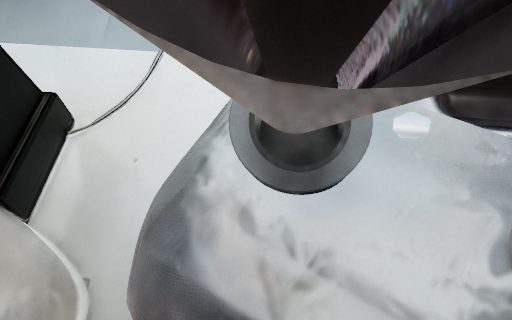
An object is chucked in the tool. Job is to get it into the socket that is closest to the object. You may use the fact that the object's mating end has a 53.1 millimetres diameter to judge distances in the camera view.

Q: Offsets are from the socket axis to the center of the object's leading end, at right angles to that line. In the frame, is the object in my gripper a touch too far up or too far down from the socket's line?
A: up

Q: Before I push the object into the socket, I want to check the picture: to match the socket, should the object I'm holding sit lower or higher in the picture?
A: lower

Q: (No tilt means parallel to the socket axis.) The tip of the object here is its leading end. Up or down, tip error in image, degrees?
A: Up 9°

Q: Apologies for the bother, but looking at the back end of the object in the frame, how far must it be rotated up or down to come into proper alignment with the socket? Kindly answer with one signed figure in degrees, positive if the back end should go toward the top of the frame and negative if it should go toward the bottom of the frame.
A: +9°

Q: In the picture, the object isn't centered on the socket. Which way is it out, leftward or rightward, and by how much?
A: Leftward, 2 mm
